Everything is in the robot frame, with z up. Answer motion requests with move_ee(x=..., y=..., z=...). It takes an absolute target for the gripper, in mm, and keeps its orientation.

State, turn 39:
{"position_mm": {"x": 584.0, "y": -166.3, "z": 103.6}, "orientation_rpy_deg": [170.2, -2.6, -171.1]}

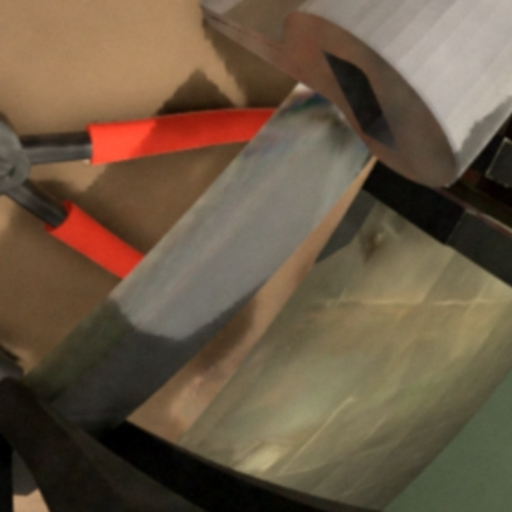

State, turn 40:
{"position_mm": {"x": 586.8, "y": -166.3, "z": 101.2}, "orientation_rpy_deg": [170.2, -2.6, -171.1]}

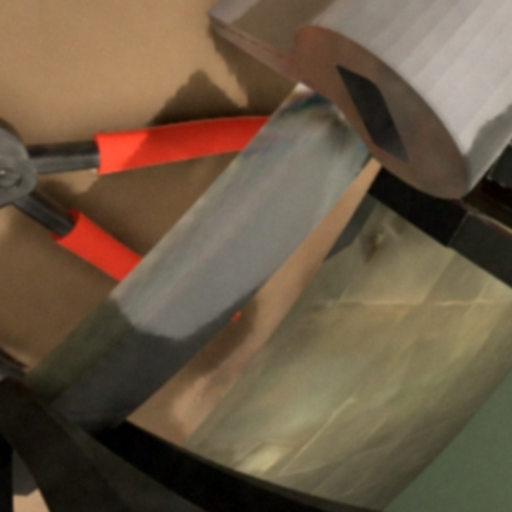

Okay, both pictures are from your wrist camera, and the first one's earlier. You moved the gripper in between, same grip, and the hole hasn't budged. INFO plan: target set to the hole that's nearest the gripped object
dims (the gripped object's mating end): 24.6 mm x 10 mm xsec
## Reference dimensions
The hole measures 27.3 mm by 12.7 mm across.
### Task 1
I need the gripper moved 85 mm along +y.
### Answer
move_ee(x=586.8, y=-81.3, z=101.2)

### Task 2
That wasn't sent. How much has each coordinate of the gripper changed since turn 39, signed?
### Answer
{"x": 2.8, "y": 0.0, "z": -2.4}
